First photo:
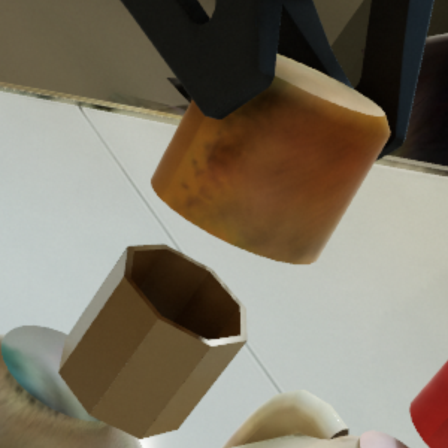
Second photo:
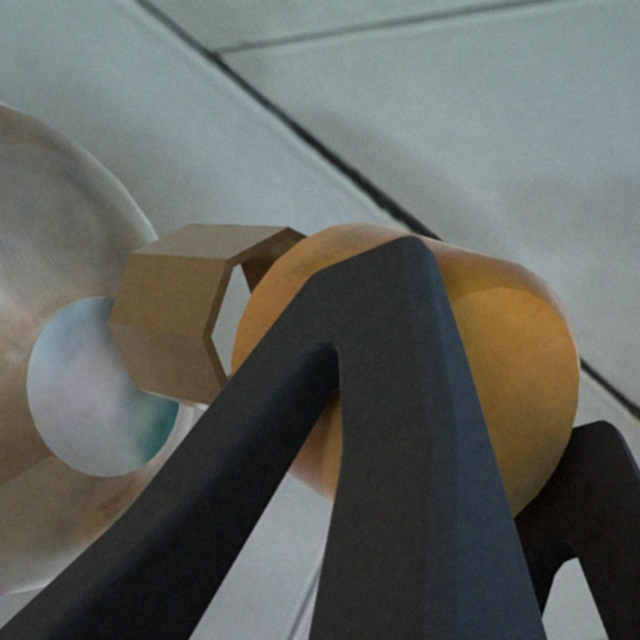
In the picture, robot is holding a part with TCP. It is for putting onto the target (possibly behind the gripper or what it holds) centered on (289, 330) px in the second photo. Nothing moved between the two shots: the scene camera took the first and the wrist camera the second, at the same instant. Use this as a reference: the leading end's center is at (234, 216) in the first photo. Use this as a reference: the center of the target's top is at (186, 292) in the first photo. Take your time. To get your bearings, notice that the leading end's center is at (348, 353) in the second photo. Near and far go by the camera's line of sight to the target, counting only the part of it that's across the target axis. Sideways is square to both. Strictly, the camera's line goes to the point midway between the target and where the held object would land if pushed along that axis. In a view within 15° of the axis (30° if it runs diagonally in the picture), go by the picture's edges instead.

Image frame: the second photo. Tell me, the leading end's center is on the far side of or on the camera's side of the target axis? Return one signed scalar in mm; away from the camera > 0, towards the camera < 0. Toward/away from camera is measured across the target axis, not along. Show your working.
The second photo: leading end at (348, 353), target at (289, 330)
The first photo: leading end at (234, 216), target at (186, 292)
Let g be the gap along the axis, d the offset away from the second photo's camera, and s the offset downward in the second photo
s ≈ 2.0 mm
In the second photo it looks 7.8 mm out along the axis: 0.61 g + 0.8 d - 0.01 s = 7.8
In the first photo it looks 16.5 mm out along the axis: 0.88 g - 0.46 d + 0.13 s = 16.5
Solving: g = 16.8 mm, d = -3.1 mm
Answer: -3.1

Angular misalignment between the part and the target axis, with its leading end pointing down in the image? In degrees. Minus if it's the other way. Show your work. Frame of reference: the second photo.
Leading end at (348, 353)
20 mm back along its center line: (442, 401)
If it were straight, that would be at (460, 371)
The difference has a component of 32.9 px down in the image
At about 8.74 px/mm, that's 32.9 / 8.74 = 3.8 mm
Its back end leans asin(3.8 / 20) = 11° that way, so its leading end points up in the image
Answer: -11

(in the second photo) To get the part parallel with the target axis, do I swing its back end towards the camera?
no
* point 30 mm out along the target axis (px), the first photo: (274, 171)
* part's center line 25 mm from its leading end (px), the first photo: (294, 95)
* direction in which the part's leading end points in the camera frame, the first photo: [-0.38, 0.86, 0.33]
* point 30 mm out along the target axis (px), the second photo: (439, 351)
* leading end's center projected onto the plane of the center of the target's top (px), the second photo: (270, 341)
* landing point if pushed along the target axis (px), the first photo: (187, 282)

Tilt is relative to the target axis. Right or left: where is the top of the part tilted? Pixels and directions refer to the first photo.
left

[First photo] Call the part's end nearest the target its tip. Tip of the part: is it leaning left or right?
Right.
